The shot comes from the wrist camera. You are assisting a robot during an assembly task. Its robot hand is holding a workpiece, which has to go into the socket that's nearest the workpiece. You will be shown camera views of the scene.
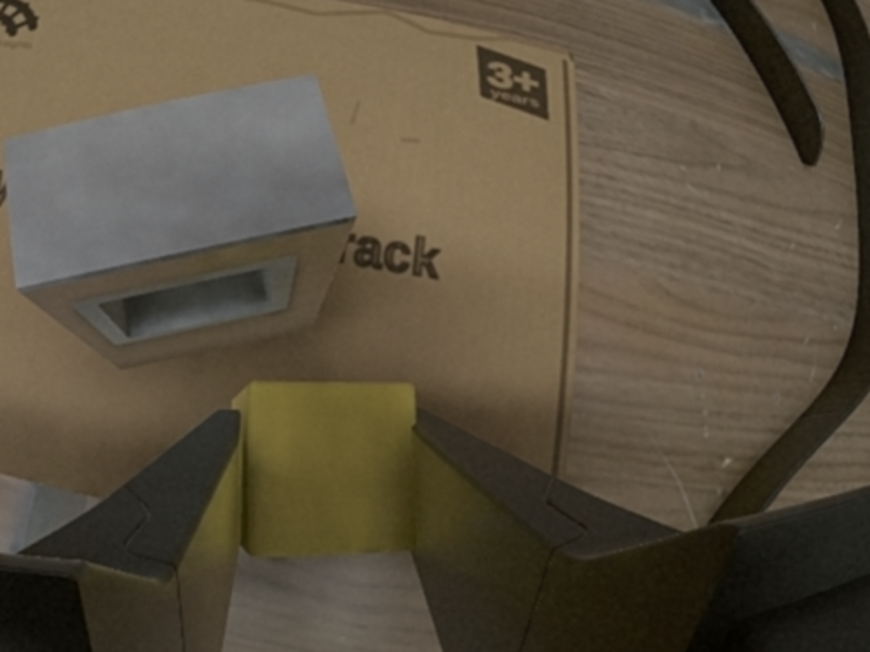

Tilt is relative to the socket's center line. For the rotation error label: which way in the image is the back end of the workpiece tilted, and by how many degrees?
Left, 13°
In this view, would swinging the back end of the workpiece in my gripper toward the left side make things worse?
Yes
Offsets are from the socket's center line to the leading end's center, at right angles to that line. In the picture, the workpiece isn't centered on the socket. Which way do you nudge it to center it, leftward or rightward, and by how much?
Leftward, 16.7 mm
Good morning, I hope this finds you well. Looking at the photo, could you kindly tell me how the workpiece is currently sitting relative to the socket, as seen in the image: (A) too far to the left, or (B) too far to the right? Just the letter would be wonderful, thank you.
B
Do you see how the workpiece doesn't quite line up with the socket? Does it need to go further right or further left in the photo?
It needs to go further left.
